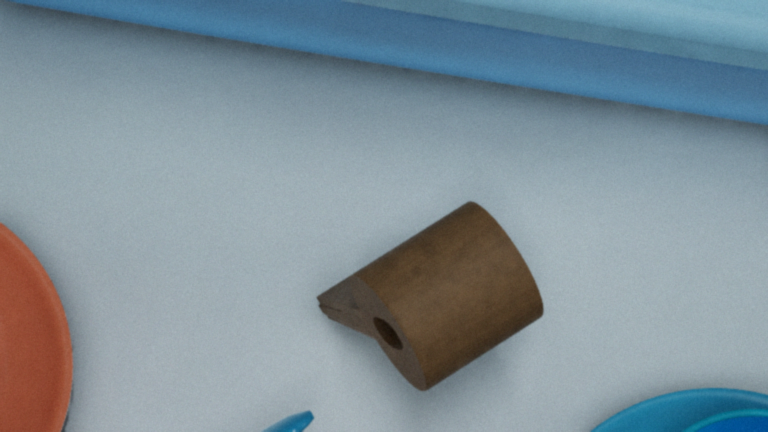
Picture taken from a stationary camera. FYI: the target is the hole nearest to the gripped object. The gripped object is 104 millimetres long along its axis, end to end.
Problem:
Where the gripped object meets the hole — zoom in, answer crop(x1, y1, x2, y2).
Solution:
crop(250, 232, 450, 432)
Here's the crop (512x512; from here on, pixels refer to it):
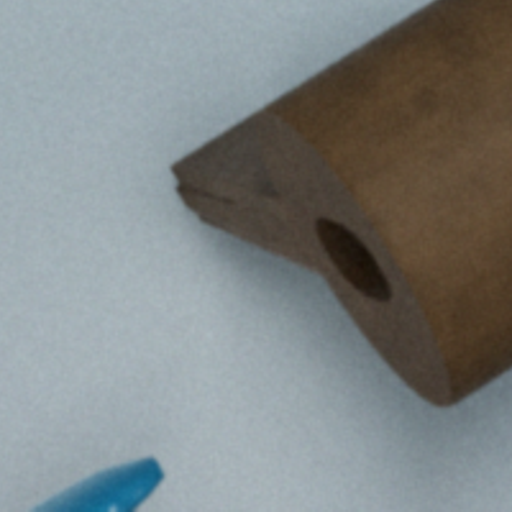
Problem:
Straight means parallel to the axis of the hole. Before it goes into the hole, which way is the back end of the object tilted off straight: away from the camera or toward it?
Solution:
The back end is tilted 4° away from the camera.
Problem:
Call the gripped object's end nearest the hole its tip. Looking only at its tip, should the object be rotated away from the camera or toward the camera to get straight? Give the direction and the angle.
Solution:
Away from the camera, 4°
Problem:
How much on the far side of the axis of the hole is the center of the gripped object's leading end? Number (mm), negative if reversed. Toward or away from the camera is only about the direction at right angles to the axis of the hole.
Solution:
-5.5
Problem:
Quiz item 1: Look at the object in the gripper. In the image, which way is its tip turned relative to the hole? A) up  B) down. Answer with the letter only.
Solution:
B
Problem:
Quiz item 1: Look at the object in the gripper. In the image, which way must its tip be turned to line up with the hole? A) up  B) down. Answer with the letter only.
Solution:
A
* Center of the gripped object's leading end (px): (158, 466)
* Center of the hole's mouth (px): (352, 259)
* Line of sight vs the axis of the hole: 78 deg
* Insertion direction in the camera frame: [0.83, -0.52, 0.22]
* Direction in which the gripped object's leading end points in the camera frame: [0.86, -0.48, 0.16]
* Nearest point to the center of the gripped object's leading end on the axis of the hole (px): (112, 412)
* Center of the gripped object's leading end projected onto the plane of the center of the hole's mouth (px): (400, 312)
